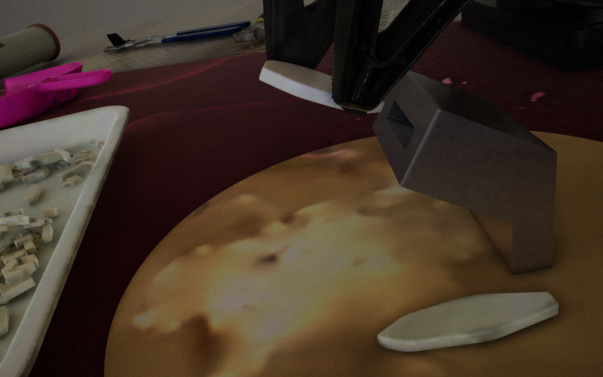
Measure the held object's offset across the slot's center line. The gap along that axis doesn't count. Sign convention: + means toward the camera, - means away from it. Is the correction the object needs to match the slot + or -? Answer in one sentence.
The correction is +.
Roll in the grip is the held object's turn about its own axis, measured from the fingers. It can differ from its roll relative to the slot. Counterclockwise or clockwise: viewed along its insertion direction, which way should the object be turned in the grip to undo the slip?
It should be turned counterclockwise in the grip.
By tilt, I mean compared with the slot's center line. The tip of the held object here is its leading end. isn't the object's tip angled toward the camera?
no
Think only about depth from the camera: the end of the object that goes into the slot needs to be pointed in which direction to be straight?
Toward the camera
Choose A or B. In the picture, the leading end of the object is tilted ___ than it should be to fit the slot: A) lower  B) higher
B
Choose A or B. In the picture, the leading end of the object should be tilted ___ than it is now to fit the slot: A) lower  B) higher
A
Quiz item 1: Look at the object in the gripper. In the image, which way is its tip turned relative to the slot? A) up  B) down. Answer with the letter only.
A
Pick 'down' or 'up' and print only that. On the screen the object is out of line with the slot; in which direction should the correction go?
down
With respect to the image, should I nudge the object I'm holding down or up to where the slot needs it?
down
